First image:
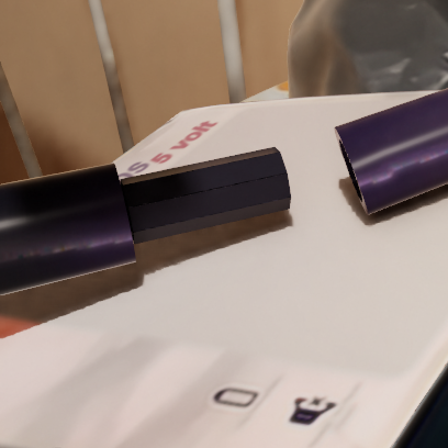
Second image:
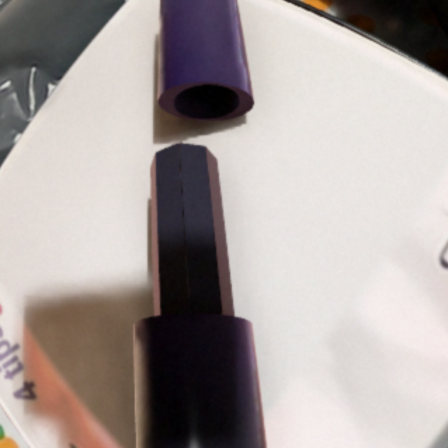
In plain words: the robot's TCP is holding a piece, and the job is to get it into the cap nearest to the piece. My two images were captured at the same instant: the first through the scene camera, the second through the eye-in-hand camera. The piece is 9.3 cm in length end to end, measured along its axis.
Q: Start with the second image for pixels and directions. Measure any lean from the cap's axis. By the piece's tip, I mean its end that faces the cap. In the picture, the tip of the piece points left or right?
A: left
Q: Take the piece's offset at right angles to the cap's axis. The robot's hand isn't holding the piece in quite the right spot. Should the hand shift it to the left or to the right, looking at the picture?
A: It should shift it to the right.
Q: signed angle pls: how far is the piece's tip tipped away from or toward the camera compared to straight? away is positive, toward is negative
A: +12°
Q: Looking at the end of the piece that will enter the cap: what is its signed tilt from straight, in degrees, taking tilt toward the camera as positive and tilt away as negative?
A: -12°
